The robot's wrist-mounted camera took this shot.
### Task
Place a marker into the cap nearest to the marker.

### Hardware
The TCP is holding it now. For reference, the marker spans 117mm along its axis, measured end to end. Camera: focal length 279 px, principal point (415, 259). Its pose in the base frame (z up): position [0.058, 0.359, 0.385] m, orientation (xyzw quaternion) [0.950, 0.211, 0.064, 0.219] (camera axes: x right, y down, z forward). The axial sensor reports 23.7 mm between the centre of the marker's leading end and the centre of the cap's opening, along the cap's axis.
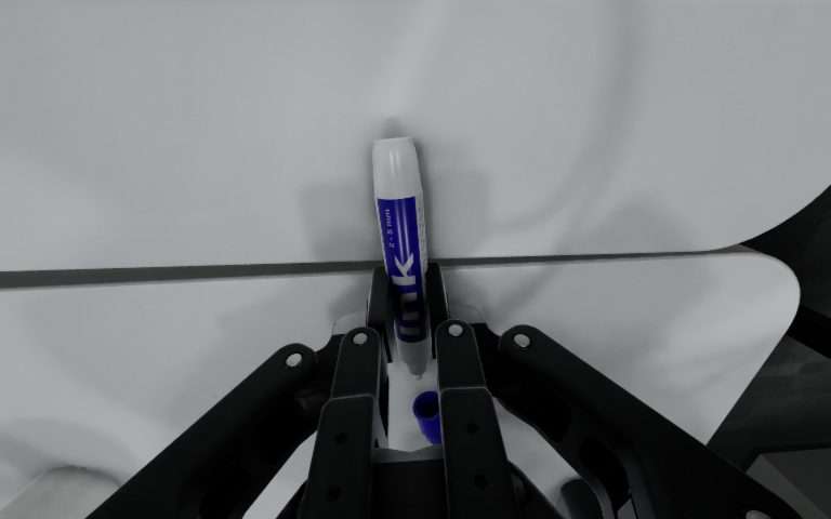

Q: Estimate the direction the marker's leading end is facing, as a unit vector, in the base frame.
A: [0.50, -0.87, -0.01]
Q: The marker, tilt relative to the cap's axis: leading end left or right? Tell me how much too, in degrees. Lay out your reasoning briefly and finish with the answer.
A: Leading end at (418, 377)
50 mm back along its center line: (410, 299)
If it were straight, that would be at (393, 301)
The difference has a component of 16.8 px right
At about 2.22 px/mm, that's 16.8 / 2.22 = 7.6 mm
Its tail end leans asin(7.6 / 50) = 9° that way, so its leading end points left
Final answer: left, 9°
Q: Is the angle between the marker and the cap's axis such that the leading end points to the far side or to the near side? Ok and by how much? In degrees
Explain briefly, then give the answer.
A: If it were straight, the marker would be seen about 42° from end-on
It's seen about 40° from end-on
Its tail end leans 42 - 40 = 2° to the near side, so its leading end points to the far side
Final answer: far side, 2°
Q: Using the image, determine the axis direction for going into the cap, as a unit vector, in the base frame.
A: [0.63, -0.78, 0.00]
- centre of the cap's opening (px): (428, 405)
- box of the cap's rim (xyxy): [415, 393, 441, 417]
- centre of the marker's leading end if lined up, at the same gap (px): (418, 376)
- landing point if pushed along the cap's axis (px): (428, 405)
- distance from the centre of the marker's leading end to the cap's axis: 0.3 mm
